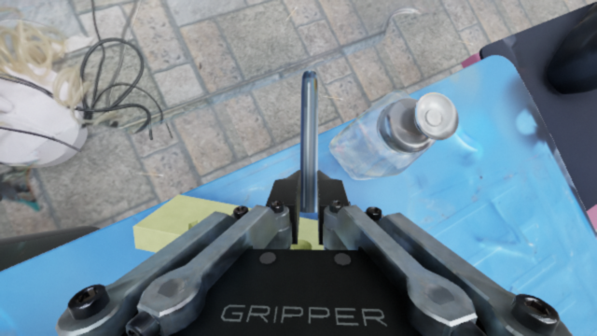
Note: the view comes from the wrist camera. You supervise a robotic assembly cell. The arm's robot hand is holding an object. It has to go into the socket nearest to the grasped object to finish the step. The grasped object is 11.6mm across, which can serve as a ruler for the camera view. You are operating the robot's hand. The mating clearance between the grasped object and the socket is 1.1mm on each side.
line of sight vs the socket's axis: 51.9°
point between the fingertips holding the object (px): (309, 172)
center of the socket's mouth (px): (302, 245)
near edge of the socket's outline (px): (300, 252)
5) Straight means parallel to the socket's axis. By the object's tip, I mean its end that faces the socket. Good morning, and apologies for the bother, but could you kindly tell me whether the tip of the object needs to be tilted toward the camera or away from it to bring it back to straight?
Away
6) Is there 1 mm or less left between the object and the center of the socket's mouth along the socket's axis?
no
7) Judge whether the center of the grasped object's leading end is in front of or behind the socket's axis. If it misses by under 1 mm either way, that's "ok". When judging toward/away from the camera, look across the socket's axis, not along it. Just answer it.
ok
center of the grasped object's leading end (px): (308, 211)
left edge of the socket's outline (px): (292, 243)
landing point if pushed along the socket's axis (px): (302, 246)
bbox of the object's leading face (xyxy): [299, 210, 317, 212]
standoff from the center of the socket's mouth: 27 mm
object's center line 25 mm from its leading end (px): (308, 172)
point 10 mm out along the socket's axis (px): (304, 233)
